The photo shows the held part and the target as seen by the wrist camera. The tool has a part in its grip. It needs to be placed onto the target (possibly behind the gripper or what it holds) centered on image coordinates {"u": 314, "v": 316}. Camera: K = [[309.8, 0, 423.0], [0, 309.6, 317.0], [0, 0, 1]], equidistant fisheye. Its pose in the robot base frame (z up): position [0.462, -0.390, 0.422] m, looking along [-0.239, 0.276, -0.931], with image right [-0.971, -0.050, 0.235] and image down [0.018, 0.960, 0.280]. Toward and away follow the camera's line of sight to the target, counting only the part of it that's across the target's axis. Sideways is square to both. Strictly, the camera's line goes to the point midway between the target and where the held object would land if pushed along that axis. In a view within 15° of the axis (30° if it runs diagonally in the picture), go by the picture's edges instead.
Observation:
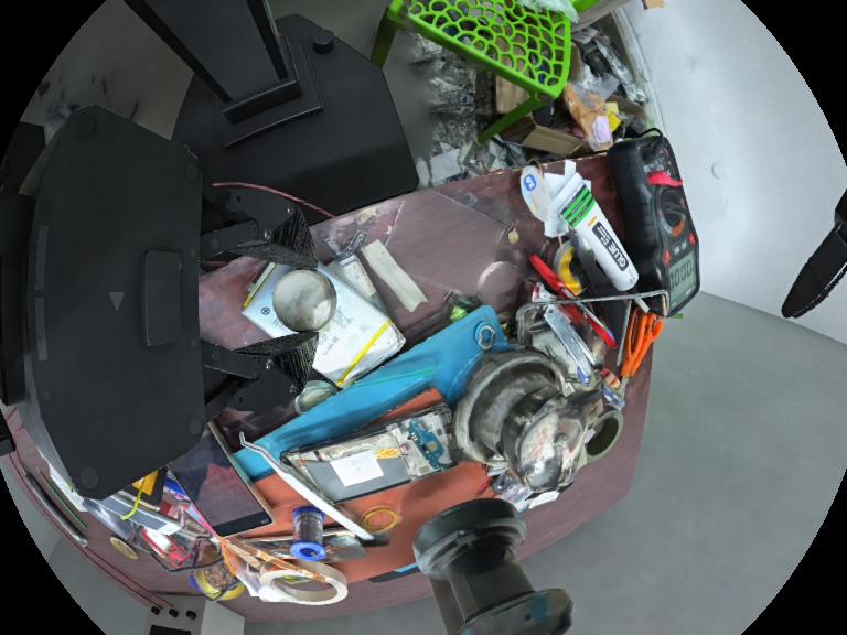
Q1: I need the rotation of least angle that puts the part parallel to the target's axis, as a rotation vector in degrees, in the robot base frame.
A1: [-13, 1, 0]

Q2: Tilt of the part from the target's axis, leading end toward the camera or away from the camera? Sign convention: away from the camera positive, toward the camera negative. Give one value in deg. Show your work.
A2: Leading end at [306, 300]
20 mm back along its center line: [302, 300]
If it were straight, that would be at [302, 307]
The difference has a component of 6.7 px toward the camera
At about 1.59 px/mm, that's 6.7 / 1.59 = 4.2 mm
Its rear end leans asin(4.2 / 20) = 12° that way, so its leading end points away from the camera
=> 12

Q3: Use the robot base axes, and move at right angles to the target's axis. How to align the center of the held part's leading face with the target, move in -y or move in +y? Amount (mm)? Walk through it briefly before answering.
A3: Move right ≈ 9.8 mm, along [-0.90, 0.44, 0.00]
Move away from the camera ≈ 12.6 mm, along [0.44, 0.90, 0.00]
y: 9.8 × 0.44 + 12.6 × 0.9 = 15.7 mm
=> 15.7 mm +y

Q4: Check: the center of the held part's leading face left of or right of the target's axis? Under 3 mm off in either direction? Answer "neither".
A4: Left

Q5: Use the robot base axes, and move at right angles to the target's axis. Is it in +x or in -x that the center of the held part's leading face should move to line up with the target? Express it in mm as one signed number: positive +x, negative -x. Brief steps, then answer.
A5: Move right ≈ 9.8 mm, along [-0.90, 0.44, 0.00]
Move away from the camera ≈ 12.6 mm, along [0.44, 0.90, 0.00]
x: 9.8 × -0.9 + 12.6 × 0.44 = -3.3 mm
=> -3.3

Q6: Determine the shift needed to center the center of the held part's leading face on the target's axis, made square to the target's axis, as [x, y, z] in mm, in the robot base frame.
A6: [-3.3, 15.7, 0.0]

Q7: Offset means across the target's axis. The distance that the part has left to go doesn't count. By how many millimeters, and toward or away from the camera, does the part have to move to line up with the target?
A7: 12.6 mm away from the camera.

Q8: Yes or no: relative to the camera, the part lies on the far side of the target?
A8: No

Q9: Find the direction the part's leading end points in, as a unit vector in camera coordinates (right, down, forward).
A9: [-0.25, -0.05, 0.97]

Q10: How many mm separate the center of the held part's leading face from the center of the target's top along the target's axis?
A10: Hard to tell from this far: probably 0 to 19 mm. A closer look would settle it.

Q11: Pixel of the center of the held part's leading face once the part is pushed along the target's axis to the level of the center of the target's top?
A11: [308, 295]

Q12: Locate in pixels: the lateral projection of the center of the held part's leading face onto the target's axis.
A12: [312, 322]
